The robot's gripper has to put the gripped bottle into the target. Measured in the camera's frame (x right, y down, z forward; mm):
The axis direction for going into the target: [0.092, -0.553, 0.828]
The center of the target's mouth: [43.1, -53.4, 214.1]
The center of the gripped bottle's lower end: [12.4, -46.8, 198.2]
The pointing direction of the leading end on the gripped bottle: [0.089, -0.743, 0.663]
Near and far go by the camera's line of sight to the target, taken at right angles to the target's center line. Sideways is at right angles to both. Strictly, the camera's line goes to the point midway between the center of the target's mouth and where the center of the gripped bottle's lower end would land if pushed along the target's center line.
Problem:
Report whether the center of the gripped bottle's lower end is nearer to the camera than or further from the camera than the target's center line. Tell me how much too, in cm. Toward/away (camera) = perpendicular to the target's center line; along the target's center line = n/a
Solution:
Nearer, 0.70 cm
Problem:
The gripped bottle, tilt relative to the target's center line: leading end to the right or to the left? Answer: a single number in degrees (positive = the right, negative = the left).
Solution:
2
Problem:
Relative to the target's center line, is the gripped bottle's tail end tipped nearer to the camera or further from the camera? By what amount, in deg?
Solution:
Further, 14 degrees
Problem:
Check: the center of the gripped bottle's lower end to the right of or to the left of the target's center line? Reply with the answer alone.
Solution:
Left
